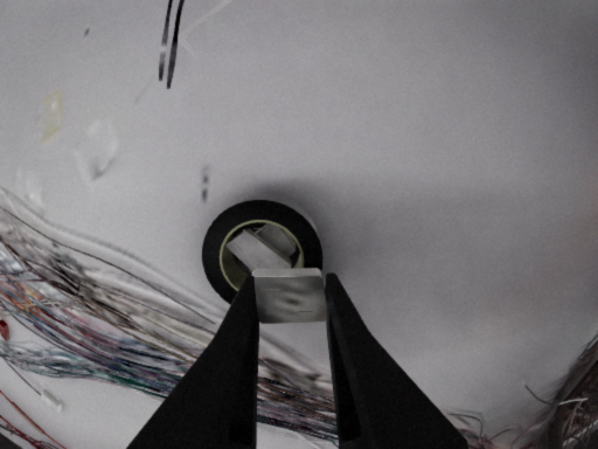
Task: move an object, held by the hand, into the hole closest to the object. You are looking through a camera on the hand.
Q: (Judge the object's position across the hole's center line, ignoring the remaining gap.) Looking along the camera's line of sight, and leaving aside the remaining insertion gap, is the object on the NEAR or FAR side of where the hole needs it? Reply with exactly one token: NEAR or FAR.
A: FAR
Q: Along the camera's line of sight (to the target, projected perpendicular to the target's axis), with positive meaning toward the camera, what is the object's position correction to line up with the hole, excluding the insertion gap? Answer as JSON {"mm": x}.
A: {"mm": 3}
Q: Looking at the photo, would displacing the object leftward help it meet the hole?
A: Yes
